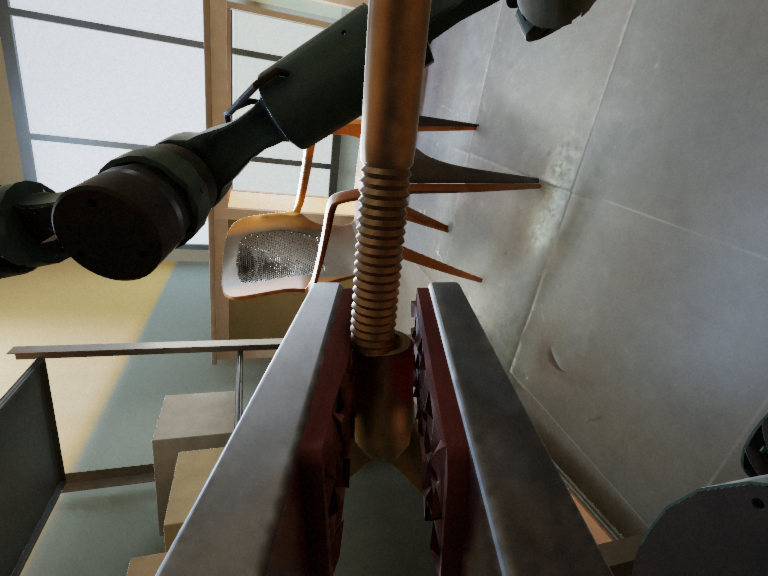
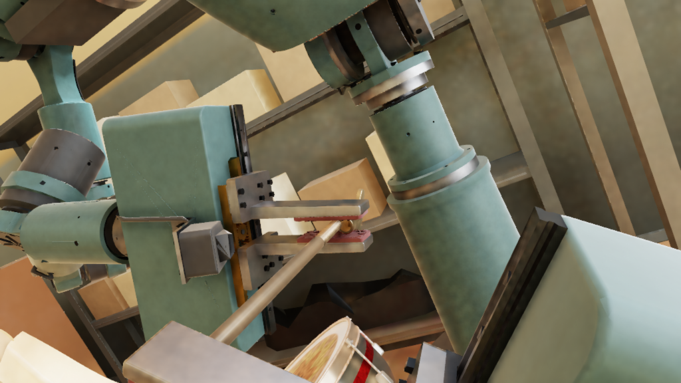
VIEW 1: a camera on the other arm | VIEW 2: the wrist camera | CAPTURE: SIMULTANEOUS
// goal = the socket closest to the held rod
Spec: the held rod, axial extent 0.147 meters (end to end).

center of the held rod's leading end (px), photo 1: (371, 348)
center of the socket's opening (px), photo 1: (382, 341)
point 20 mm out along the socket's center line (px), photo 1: (381, 212)
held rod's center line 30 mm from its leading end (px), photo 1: (389, 125)
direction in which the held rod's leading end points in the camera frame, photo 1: [-0.08, 0.92, 0.38]
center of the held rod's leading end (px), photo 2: (336, 224)
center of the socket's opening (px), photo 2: (345, 226)
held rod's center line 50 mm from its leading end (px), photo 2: (296, 263)
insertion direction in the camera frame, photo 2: [0.33, -0.19, 0.93]
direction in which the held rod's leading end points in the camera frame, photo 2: [0.34, -0.28, 0.90]
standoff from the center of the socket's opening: 0.1 cm
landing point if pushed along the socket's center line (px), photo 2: (337, 223)
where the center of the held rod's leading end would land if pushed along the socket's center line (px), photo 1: (371, 356)
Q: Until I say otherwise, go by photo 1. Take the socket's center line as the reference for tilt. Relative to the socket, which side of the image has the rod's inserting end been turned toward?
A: Left
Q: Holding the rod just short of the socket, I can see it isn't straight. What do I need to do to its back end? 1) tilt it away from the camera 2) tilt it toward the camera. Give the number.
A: 1
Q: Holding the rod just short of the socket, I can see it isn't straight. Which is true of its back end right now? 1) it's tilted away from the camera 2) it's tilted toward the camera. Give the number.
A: 2
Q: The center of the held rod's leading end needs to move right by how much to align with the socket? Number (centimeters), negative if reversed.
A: +0.2
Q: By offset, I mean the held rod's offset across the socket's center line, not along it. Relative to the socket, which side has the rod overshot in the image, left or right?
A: Left
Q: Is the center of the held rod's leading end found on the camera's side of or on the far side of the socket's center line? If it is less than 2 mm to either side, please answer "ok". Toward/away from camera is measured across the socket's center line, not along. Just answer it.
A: camera's side
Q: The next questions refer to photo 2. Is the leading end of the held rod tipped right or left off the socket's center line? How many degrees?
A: right, 1.0°
